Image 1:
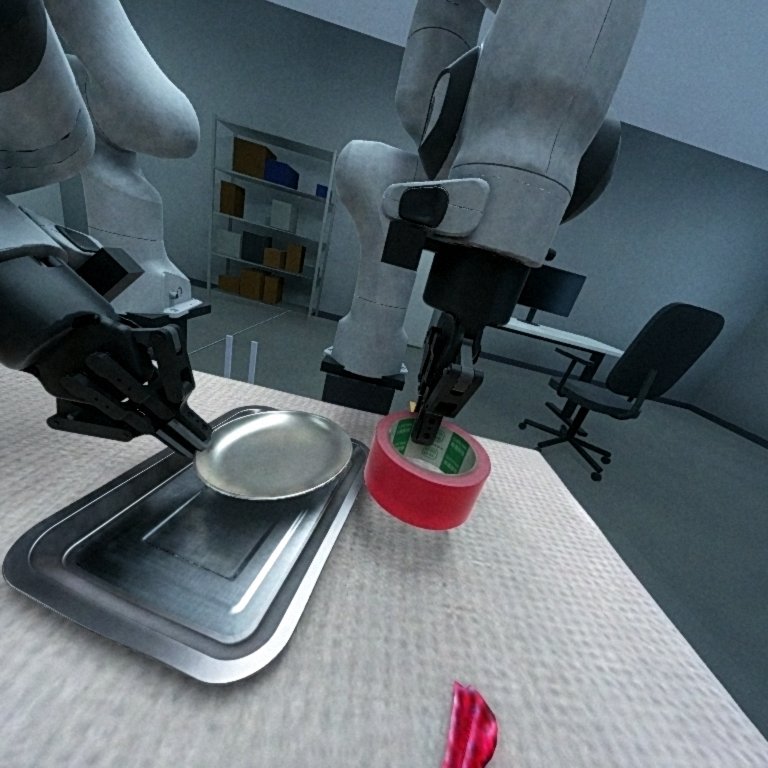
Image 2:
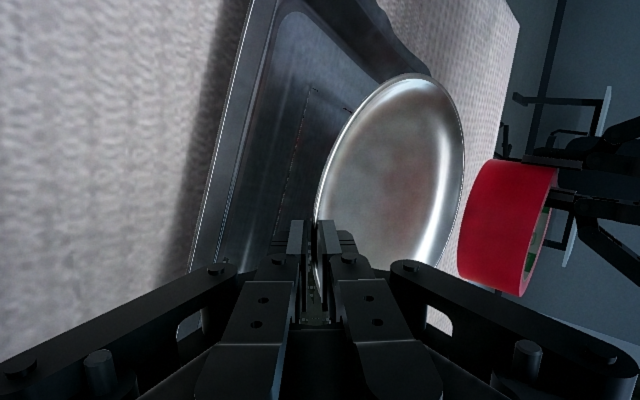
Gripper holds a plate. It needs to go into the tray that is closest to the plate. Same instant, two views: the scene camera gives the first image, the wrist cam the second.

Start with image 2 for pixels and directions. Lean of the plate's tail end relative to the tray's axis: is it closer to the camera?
Yes
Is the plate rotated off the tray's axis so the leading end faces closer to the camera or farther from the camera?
Farther
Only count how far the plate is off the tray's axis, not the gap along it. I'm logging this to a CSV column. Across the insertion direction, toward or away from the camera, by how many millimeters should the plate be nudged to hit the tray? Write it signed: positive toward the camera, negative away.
10.4
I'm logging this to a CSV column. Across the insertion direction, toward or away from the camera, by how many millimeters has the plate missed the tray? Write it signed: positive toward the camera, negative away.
-10.4
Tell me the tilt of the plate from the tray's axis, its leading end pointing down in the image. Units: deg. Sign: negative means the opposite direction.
-2
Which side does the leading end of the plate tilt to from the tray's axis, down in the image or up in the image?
Up
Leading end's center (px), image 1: x=279, y=456
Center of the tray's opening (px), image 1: x=249, y=485
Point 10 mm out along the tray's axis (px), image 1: x=250, y=476
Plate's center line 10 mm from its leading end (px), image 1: x=279, y=447
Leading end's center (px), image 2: x=386, y=202
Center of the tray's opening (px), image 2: x=335, y=236
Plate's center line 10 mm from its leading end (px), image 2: x=401, y=206
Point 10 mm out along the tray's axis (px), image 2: x=349, y=240
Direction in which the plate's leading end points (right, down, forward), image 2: [-0.70, -0.22, 0.68]
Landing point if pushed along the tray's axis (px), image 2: x=356, y=195
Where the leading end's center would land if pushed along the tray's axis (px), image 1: x=276, y=472
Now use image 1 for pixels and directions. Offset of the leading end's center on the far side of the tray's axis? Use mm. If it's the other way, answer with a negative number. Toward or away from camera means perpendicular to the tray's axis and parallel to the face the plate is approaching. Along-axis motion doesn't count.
17.4
